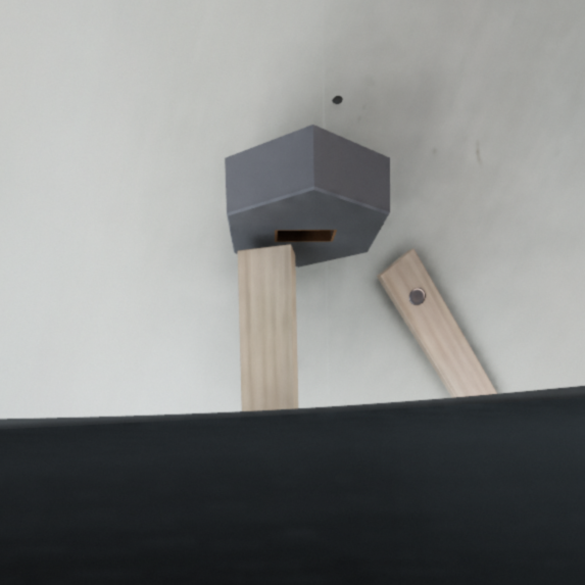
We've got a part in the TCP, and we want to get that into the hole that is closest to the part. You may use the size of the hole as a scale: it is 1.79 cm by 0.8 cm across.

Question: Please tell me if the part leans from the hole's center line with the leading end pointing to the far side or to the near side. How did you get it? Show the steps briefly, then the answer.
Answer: If it were straight, the part would be seen about 69° from end-on
It's seen about 66° from end-on
Its rear end leans 69 - 66 = 3° to the near side, so its leading end points to the far side
So: Far side
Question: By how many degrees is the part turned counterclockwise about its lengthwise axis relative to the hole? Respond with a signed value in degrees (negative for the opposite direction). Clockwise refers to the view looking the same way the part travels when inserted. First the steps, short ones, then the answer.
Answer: Across its leading end, its midline runs from (240, 255) to (293, 248)
Matched to the hole, that would run from (239, 252) to (293, 251)
So it's rolled about 14° counterclockwise
So: 14
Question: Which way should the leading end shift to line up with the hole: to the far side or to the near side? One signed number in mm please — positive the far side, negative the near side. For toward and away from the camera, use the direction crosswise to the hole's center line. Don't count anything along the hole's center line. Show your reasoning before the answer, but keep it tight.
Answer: Leading end at (266, 252), hole at (304, 235)
Gap along the axis ≈ 6.3 mm
Pushed straight in, it lands at (266, 231)
Its miss has a component of 6.1 px to the near side
Scale that way ≈ 1.41 px/mm
Offset = 6.1 / 1.41 = 4.3 mm
So: 4.3
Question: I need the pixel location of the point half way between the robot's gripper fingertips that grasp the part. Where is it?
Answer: (273, 574)
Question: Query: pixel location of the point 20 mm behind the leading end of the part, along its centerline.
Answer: (268, 316)
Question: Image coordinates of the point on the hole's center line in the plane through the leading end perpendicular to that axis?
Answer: (305, 256)
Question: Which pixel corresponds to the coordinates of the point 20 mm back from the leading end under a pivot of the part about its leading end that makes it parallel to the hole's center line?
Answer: (268, 317)
